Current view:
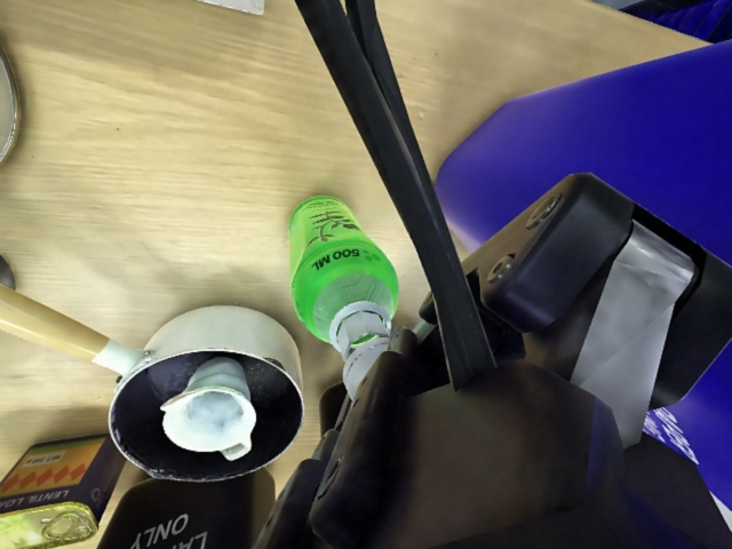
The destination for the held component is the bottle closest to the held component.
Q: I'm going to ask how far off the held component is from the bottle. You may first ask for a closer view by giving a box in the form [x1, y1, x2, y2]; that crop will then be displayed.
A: [300, 300, 420, 420]
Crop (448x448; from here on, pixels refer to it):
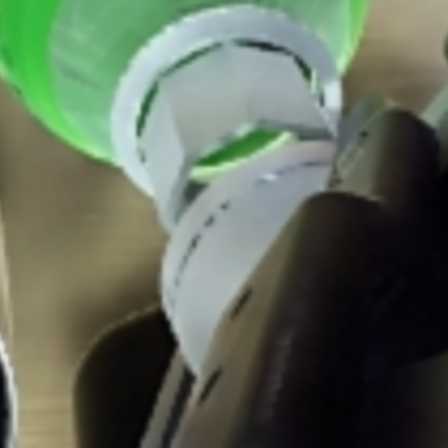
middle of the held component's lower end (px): [282, 254]
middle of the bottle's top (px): [262, 202]
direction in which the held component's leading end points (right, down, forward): [-0.37, -0.34, 0.86]
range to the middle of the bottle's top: 14.7 cm
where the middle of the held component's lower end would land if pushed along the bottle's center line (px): [264, 206]
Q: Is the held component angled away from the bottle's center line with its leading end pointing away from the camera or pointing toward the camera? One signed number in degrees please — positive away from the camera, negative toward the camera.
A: 0
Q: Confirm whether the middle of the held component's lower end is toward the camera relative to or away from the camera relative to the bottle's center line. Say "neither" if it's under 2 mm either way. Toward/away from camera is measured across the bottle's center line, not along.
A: neither
